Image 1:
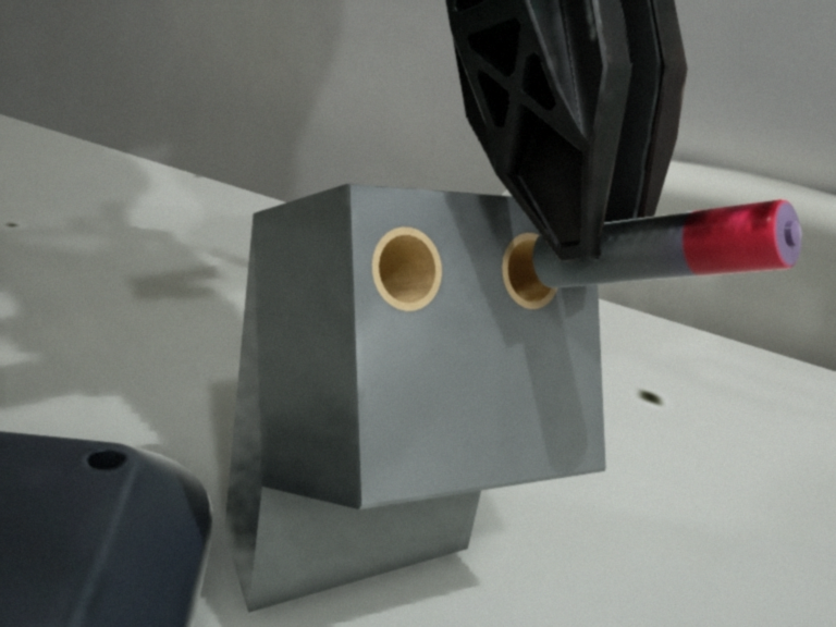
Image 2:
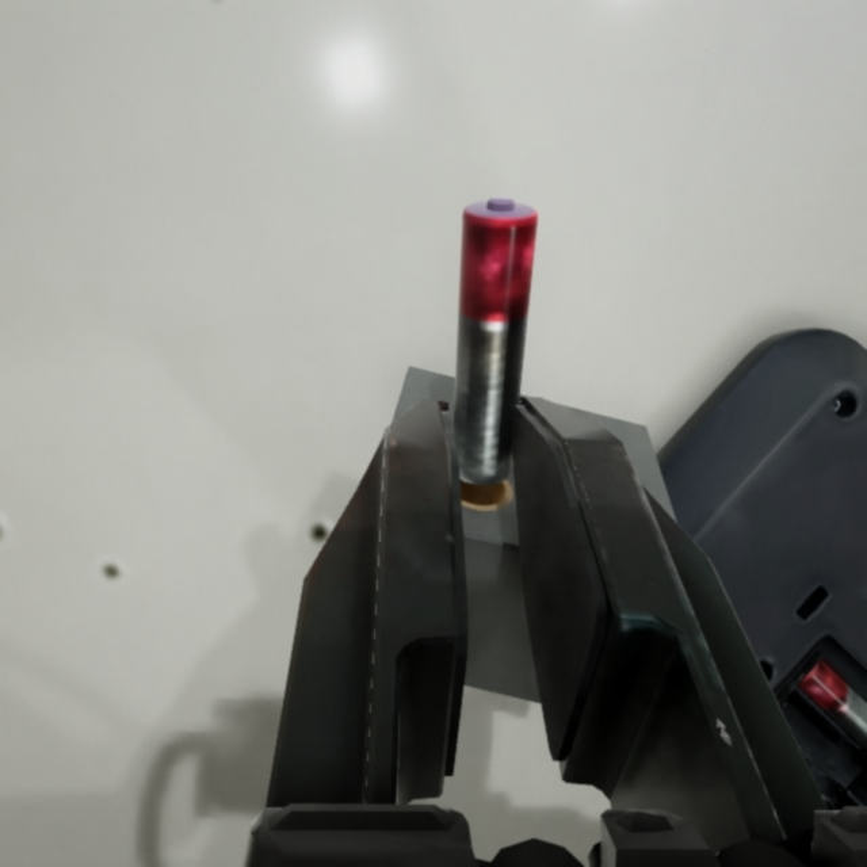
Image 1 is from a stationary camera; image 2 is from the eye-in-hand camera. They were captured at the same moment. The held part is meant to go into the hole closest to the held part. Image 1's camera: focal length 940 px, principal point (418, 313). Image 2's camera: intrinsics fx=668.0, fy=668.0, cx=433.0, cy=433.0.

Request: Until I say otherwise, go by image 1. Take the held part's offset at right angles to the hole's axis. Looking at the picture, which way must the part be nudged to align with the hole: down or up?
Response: Down
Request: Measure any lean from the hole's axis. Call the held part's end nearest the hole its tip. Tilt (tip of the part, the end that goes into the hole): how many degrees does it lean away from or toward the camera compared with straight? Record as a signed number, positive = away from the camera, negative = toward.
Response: -12°
